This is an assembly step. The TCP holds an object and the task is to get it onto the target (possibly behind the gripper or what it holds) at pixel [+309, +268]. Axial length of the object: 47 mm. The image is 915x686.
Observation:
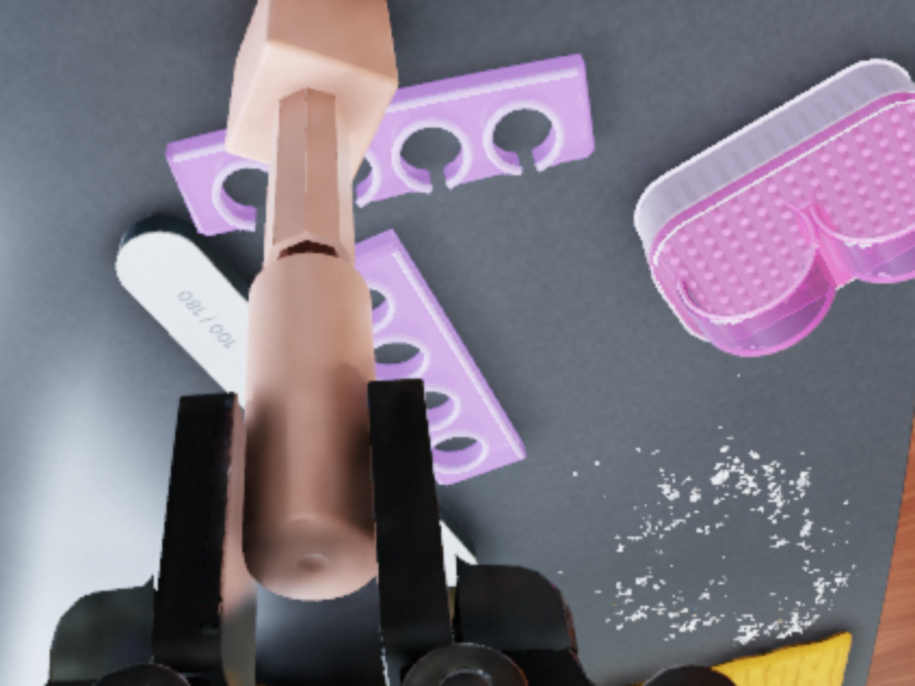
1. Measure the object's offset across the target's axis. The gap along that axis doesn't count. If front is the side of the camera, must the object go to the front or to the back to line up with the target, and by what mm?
To the front, 2.4 mm.
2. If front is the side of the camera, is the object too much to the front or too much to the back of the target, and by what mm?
Too much to the back, 2.4 mm.
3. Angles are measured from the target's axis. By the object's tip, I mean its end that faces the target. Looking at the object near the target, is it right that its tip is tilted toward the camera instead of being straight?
No
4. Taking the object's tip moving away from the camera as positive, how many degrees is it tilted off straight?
2°
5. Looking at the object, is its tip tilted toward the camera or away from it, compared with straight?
away
